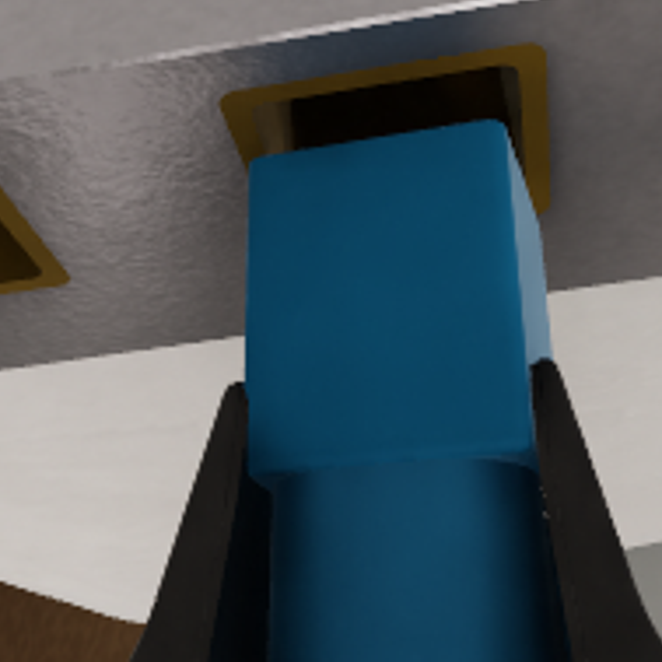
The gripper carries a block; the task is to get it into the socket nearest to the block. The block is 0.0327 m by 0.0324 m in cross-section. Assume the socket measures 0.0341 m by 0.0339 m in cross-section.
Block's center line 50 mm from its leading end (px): (420, 605)

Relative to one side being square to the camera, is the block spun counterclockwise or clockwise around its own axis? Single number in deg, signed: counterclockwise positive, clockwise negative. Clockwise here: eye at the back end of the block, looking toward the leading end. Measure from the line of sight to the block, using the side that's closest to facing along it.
13

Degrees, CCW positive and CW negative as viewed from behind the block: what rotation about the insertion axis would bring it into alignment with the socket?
-7°

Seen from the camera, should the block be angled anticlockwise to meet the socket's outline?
No
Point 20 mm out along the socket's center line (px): (414, 290)
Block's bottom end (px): (401, 196)
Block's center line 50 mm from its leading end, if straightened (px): (452, 596)
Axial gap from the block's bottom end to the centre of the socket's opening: 0.57 cm
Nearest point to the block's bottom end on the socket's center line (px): (402, 194)
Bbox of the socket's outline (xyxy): [247, 62, 527, 238]
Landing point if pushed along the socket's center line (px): (397, 161)

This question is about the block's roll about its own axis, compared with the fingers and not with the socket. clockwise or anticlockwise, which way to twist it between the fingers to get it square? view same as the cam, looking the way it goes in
clockwise

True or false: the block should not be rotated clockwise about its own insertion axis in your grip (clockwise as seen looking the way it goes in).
False
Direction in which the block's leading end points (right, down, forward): [-0.01, -0.84, 0.54]

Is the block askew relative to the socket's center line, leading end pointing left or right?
Right

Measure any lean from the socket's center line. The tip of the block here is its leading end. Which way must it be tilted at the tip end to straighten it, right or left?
left

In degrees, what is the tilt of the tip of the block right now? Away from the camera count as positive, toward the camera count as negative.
-4°
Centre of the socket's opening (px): (398, 159)
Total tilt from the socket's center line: 6 degrees
